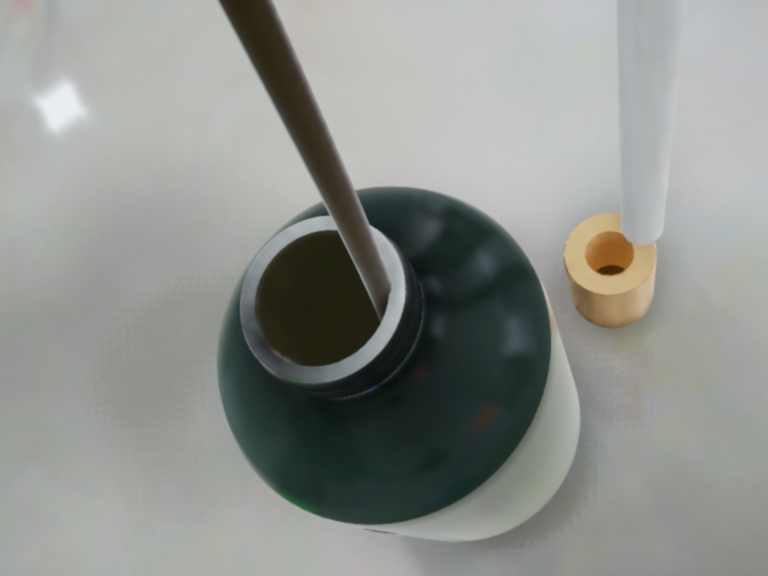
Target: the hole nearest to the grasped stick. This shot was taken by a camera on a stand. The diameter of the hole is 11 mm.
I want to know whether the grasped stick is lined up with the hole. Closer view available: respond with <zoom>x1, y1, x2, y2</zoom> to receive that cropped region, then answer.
<zoom>530, 120, 750, 340</zoom>
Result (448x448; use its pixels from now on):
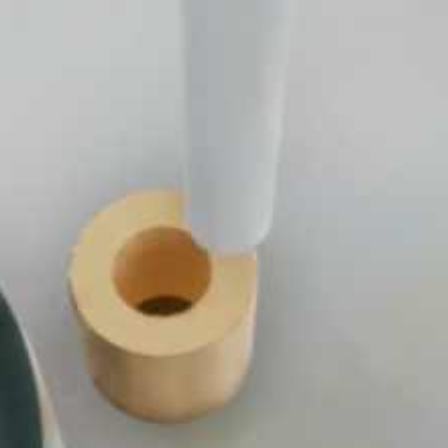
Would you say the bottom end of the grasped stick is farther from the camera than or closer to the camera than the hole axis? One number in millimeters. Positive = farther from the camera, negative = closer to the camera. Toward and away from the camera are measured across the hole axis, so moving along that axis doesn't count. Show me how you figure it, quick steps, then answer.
Bottom at [228, 220], hole at [161, 271]
Gap along the axis ≈ 24.7 mm
Pushed straight in, it lands at [225, 308]
Its miss has a component of 39.2 px closer to the camera
Scale that way ≈ 8.26 px/mm
Offset = 39.2 / 8.26 = 4.7 mm
=> -4.7
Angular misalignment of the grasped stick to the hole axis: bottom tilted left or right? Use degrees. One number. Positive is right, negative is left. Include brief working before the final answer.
Bottom at [228, 220]
30 mm back along its center line: [234, 67]
If it were straight, that would be at [233, 71]
The difference has a component of 1.4 px right
At about 13.2 px/mm, that's 1.4 / 13.2 = 0.1 mm
Its upper end leans asin(0.1 / 30) = 0° that way
=> 0
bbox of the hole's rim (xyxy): [111, 226, 212, 316]
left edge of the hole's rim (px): [110, 272]
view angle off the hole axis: 22 degrees
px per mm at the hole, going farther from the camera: 8.1
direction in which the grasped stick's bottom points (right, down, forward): [0.29, 0.34, 0.90]
